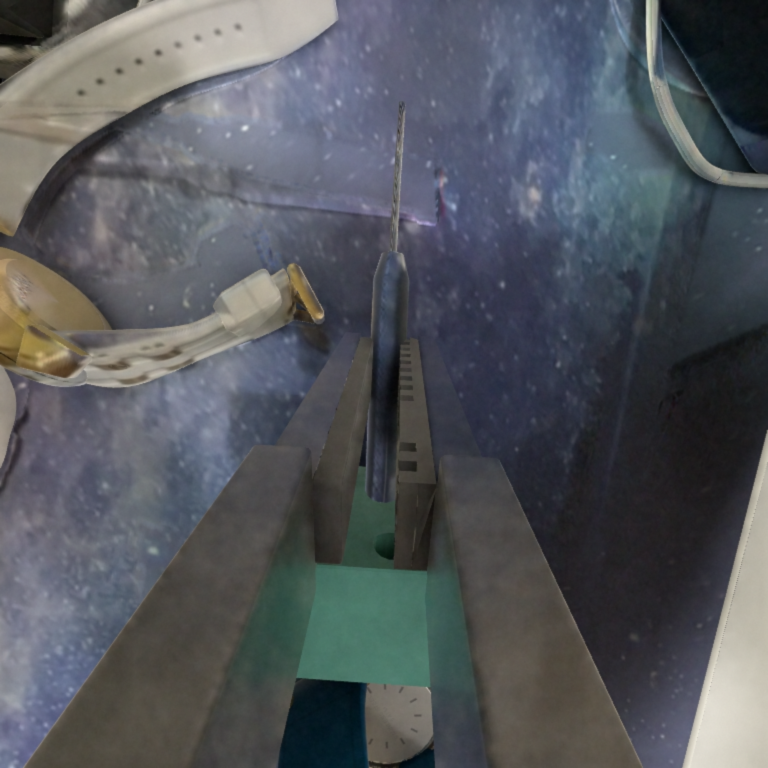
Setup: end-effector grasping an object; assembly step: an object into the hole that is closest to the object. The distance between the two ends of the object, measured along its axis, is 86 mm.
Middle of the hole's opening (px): (392,545)
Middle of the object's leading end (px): (383,494)
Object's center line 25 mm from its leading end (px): (387,387)
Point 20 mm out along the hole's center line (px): (397,462)
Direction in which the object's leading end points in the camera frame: [-0.04, 0.99, 0.11]
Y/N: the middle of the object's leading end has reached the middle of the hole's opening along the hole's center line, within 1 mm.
No
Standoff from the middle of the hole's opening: 12.0 mm
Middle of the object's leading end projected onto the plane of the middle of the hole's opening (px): (380,544)
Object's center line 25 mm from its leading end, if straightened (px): (389,387)
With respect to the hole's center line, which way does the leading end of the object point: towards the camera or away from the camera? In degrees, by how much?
1 deg away
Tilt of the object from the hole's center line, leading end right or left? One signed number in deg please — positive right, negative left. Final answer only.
1
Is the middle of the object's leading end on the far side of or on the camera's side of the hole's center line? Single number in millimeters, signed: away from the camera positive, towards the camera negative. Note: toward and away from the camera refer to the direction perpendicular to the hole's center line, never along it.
0.1
